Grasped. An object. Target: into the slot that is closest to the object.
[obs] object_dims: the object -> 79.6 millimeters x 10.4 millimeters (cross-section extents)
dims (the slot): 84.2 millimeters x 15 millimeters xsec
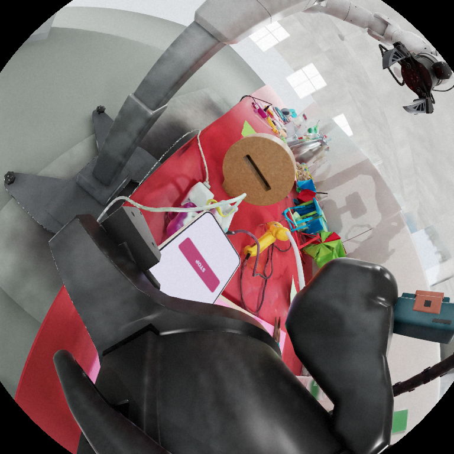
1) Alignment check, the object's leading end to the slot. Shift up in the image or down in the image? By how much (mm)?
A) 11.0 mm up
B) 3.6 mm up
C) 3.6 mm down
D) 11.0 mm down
A
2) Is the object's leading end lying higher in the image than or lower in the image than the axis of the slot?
lower
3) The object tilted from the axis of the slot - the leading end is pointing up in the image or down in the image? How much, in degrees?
down, 6 deg
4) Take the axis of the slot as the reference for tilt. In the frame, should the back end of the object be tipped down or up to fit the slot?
down
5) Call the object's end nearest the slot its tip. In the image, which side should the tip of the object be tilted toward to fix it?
Left
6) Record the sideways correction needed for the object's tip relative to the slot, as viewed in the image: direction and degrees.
Left, 5°
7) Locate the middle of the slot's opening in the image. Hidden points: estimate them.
[257, 173]
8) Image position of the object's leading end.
[224, 236]
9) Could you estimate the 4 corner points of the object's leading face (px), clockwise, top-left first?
[206, 213], [211, 211], [241, 257], [235, 258]
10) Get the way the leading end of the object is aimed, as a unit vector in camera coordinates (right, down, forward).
[0.44, -0.48, 0.76]
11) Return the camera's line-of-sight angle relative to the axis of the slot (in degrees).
25 deg
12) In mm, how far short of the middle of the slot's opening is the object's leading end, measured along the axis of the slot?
Hard to tell at this size: probably 151 to 189 mm. A closer look would help.
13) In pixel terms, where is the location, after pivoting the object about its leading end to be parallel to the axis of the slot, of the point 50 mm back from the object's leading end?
[206, 265]
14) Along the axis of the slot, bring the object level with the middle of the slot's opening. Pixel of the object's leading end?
[258, 178]
